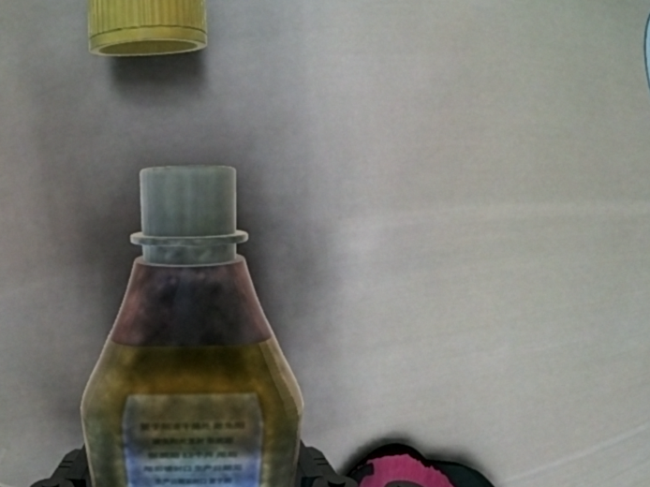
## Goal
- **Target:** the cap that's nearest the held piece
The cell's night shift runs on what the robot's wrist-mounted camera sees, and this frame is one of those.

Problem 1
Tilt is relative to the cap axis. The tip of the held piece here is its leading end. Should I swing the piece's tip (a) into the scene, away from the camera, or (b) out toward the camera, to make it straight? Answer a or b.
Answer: b

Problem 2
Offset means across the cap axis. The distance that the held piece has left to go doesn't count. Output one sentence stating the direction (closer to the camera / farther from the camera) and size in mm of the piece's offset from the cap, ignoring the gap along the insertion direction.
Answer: The piece is 2.9 mm closer to the camera.

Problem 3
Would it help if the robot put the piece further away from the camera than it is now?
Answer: Yes

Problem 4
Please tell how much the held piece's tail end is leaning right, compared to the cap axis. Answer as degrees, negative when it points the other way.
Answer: -1

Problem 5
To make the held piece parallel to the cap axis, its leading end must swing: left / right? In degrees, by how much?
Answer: Left, 1°
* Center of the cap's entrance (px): (148,47)
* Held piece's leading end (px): (187,168)
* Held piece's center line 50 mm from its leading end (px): (191,342)
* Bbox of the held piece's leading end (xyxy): [139, 164, 235, 170]
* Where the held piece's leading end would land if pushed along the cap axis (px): (184,44)
